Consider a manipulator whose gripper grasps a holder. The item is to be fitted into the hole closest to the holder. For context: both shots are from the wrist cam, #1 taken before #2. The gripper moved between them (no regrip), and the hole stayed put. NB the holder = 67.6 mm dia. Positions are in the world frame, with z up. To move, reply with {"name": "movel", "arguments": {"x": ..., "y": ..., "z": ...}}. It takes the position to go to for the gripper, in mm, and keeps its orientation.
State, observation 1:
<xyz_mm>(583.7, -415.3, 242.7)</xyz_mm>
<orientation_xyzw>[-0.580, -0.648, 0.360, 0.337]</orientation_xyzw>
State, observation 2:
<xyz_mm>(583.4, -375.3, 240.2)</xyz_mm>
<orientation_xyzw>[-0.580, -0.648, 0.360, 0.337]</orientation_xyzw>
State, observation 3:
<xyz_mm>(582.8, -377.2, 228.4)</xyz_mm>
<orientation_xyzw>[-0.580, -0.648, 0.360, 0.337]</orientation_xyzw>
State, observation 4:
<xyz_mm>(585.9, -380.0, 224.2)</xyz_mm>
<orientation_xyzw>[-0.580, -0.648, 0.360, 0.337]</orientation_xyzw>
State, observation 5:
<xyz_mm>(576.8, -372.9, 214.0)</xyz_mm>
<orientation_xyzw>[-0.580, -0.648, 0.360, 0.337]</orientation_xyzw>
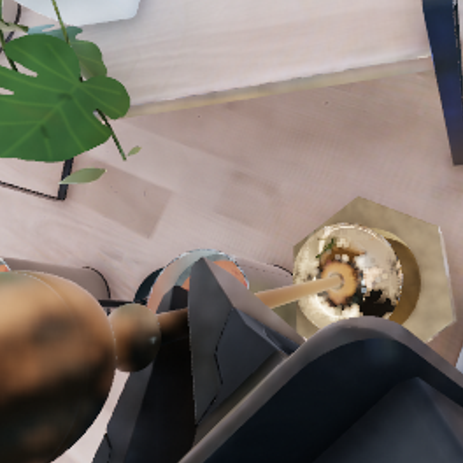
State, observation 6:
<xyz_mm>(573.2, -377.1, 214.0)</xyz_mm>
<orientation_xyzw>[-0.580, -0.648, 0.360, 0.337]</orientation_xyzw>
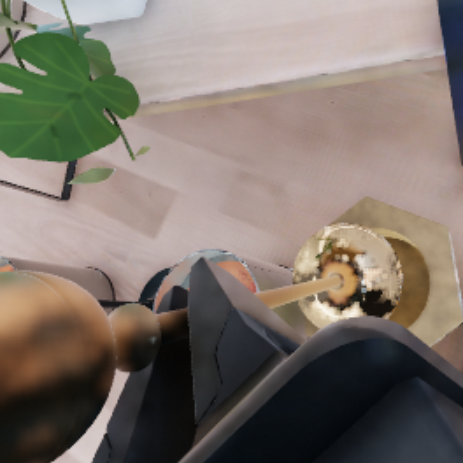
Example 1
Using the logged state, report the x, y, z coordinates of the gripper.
(573.2, -377.1, 214.0)
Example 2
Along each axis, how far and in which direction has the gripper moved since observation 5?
(-3.6, -4.2, 0.0)
